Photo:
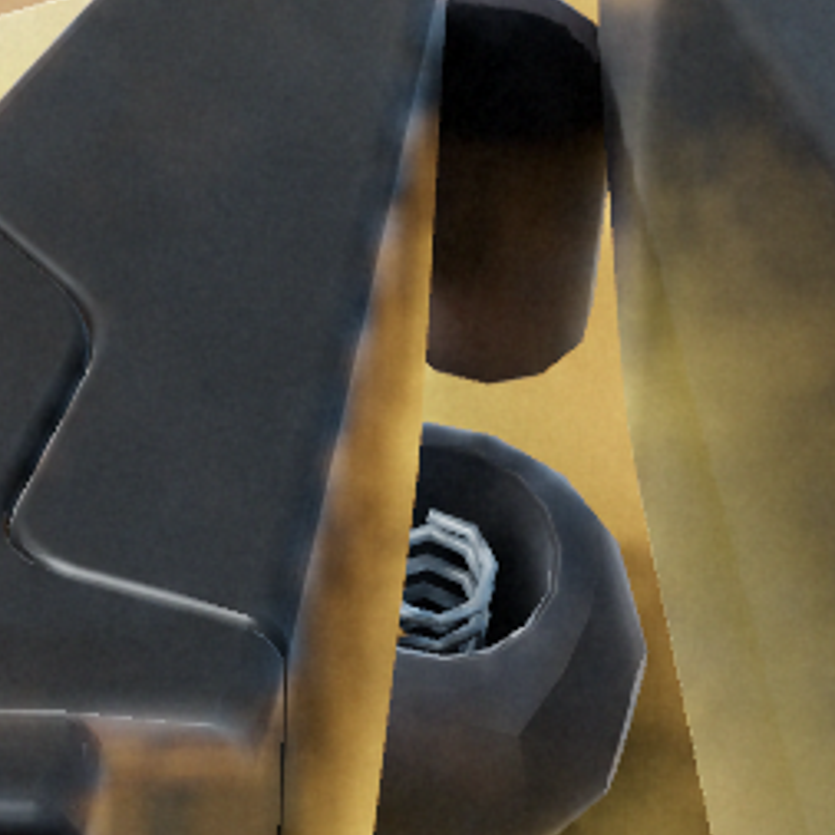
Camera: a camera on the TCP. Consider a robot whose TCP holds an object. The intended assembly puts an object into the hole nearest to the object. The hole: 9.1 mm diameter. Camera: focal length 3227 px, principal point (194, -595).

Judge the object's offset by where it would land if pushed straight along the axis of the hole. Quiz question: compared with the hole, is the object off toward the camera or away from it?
Toward it

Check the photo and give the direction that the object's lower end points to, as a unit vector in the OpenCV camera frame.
[-0.01, 0.82, 0.57]

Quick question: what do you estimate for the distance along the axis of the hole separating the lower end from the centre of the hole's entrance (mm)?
19.6 mm

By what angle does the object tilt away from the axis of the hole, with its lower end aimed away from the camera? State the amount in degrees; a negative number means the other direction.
-3.5

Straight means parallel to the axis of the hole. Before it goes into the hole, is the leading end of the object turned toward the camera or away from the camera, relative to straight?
toward

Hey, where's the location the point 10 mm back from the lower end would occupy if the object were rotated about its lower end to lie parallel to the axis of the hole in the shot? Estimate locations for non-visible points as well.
(503, 124)

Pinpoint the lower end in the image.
(484, 303)

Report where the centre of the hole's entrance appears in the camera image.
(439, 547)

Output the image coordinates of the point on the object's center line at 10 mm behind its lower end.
(503, 110)

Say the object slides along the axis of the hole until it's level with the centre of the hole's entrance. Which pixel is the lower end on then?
(453, 603)

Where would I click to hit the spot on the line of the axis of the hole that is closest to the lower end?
(468, 246)
